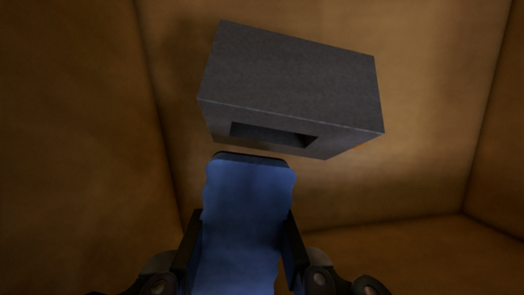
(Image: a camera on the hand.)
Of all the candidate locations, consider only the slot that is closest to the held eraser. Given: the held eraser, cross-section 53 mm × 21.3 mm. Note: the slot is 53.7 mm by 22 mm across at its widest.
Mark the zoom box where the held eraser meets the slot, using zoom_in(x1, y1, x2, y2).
zoom_in(130, 25, 400, 295)
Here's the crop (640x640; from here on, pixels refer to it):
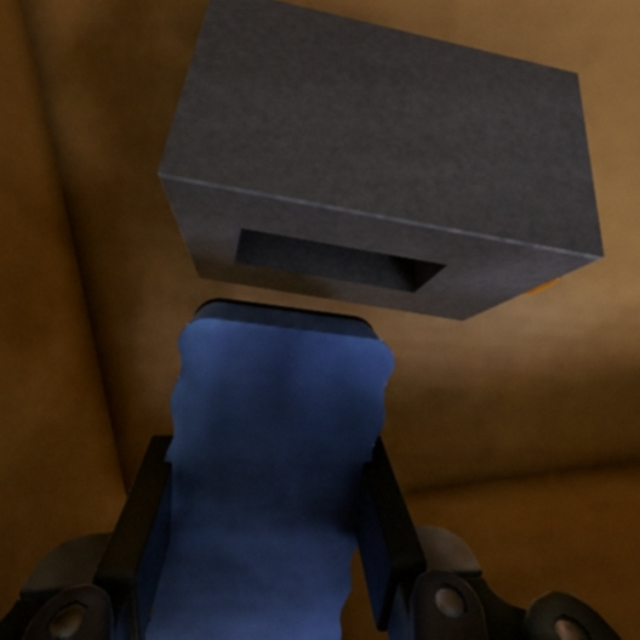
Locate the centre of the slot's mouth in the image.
[334, 263]
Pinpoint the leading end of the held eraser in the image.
[292, 315]
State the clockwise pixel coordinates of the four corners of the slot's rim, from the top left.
[230, 226], [449, 265], [414, 292], [234, 262]
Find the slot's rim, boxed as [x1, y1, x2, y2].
[230, 226, 449, 292]
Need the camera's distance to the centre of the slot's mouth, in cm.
10.2 cm
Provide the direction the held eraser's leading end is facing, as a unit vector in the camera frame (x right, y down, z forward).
[0.16, -0.98, -0.15]
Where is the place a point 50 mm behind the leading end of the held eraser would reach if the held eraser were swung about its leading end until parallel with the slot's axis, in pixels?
[260, 537]
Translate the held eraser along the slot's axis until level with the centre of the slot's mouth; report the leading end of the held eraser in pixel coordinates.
[299, 263]
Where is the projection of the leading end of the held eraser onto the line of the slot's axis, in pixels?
[328, 317]
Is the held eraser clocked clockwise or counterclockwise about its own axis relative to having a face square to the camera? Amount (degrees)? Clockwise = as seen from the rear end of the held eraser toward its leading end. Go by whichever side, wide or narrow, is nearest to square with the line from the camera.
clockwise, 5°
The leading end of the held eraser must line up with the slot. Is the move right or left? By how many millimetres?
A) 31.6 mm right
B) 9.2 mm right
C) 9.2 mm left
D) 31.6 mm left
B
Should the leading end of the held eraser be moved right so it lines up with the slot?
yes
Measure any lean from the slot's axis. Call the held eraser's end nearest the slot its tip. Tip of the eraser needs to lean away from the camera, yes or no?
Yes
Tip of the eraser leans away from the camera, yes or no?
No
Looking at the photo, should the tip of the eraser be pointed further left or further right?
It should be pointed further left.
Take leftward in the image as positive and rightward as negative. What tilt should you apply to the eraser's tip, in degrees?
2°
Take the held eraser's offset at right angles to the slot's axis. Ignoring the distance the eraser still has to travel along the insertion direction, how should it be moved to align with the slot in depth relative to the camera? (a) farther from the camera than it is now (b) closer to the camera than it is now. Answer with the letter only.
b
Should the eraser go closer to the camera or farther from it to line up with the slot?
Closer
